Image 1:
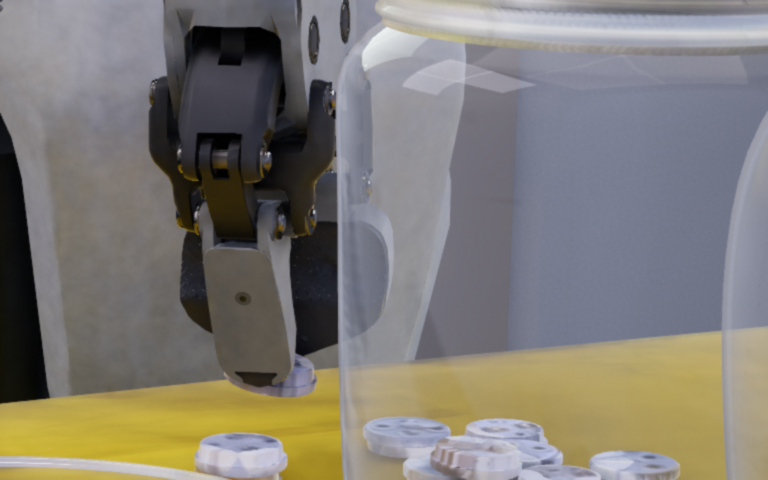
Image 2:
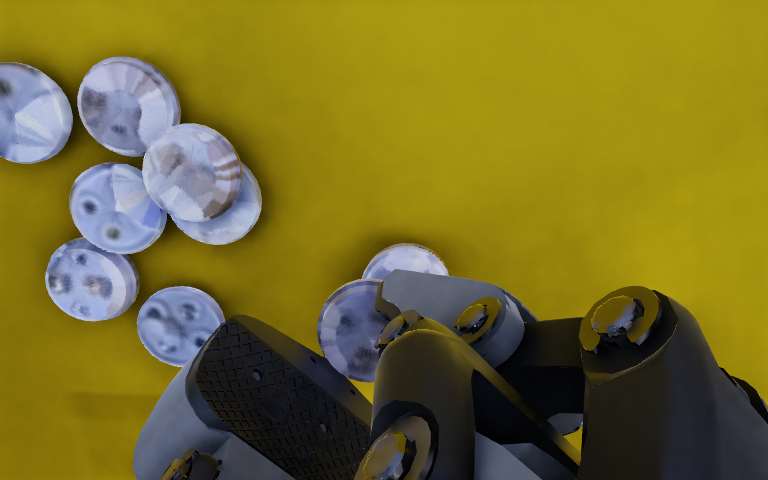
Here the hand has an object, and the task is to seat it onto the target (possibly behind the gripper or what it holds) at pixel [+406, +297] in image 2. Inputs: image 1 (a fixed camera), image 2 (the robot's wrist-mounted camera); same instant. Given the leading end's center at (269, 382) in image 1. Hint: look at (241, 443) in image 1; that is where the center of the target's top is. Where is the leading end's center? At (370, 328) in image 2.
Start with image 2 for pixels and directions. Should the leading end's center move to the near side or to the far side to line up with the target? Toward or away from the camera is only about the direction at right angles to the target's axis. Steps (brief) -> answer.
Image 2: leading end at (370, 328), target at (406, 297)
Image 1: leading end at (269, 382), target at (241, 443)
Let g be the gap along the axis, d the offset away from image 2's camera, and s the offset to the right in image 2
s ≈ -9.5 mm
In image 2 it looks 6.9 mm out along the axis: 0.42 g + 0.9 d + 0.07 s = 6.9
In image 1 it looks 17.2 mm out along the axis: 0.97 g + 0.22 d - 0.14 s = 17.2
Solving: g = 16.2 mm, d = 0.9 mm
So: Near side
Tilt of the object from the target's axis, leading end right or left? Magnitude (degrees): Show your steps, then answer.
Leading end at (370, 328)
10 mm back along its center line: (366, 343)
If it were straight, that would be at (369, 348)
The difference has a component of 2.9 px left
At about 4.32 px/mm, that's 2.9 / 4.32 = 0.7 mm
Its rear end leans asin(0.7 / 10) = 4° that way, so its leading end points right
So: Right, 4 degrees
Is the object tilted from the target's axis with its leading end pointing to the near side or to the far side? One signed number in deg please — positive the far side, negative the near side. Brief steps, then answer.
If it were straight, the object would be seen about 28° from end-on
It's seen about 21° from end-on
Its rear end leans 28 - 21 = 7° to the near side, so its leading end points to the far side
So: 7
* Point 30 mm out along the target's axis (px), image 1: (243, 338)
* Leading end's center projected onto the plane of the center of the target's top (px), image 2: (372, 300)
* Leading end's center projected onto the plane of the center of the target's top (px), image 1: (268, 438)
